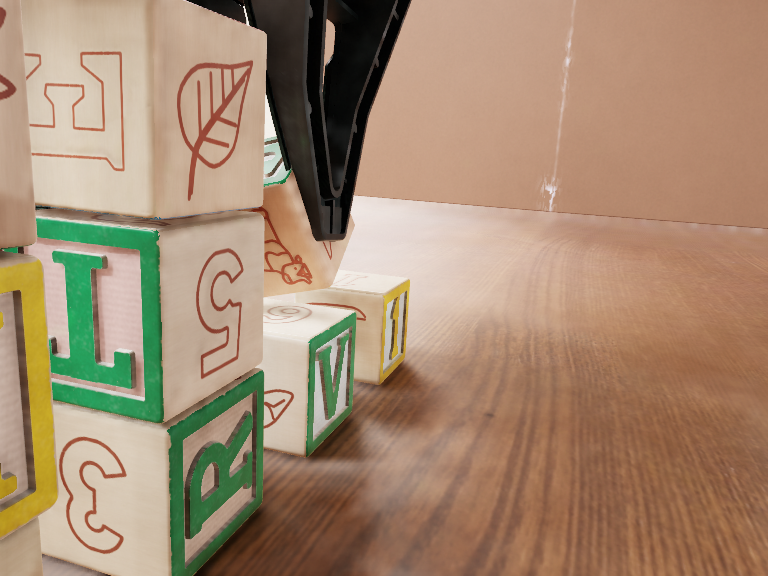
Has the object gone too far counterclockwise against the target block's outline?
Yes
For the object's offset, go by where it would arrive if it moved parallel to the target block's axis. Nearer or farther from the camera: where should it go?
nearer
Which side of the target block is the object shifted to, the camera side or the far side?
The far side, 11.8 mm.
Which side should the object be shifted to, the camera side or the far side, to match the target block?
The camera side, 11.8 mm.
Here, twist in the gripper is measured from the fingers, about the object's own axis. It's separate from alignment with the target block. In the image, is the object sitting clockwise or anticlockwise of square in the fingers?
anticlockwise
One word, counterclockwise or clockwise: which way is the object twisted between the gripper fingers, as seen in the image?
counterclockwise
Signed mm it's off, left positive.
-2.9 mm
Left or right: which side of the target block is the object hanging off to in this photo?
right
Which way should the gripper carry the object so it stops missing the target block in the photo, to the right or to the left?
It should carry it to the left.
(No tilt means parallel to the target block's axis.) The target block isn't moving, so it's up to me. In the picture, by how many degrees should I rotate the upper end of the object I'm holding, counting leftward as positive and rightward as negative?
-23°
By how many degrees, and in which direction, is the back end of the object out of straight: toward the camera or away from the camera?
20°, toward the camera
